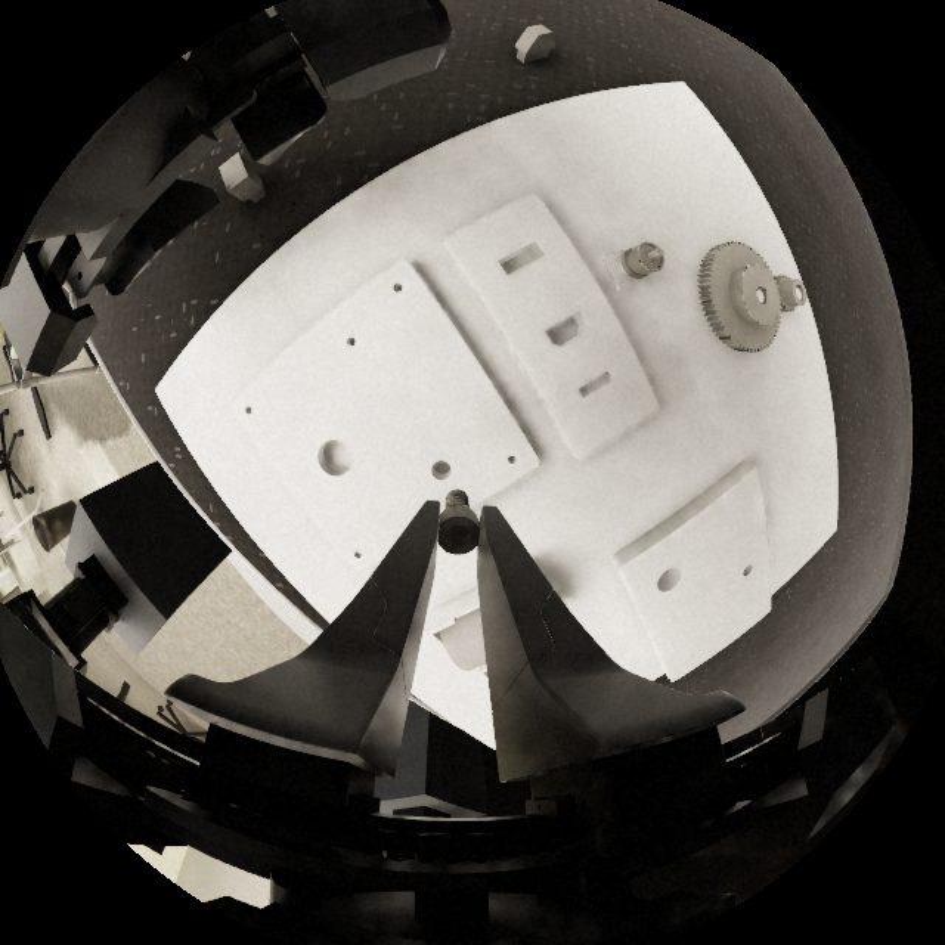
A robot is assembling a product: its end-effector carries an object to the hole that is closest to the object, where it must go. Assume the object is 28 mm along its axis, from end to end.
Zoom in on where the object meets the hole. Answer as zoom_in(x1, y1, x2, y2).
zoom_in(390, 420, 540, 570)
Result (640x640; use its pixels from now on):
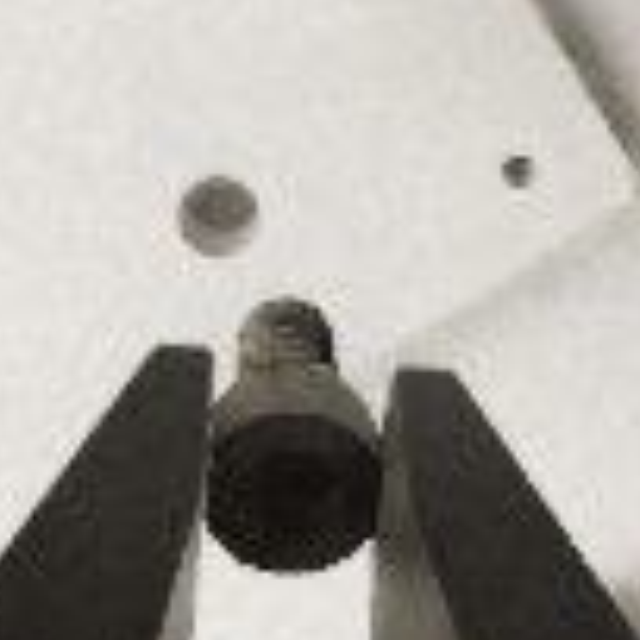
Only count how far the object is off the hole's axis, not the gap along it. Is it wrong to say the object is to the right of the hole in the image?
No
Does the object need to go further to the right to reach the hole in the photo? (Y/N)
N
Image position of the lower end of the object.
[285, 339]
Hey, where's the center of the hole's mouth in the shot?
[220, 217]
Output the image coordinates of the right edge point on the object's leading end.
[334, 342]
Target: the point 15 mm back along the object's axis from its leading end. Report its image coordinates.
[288, 413]
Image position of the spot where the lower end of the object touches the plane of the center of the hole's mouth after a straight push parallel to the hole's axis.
[286, 217]
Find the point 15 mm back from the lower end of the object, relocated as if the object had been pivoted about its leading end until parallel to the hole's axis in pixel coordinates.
[285, 416]
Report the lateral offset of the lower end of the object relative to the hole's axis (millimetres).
6.9
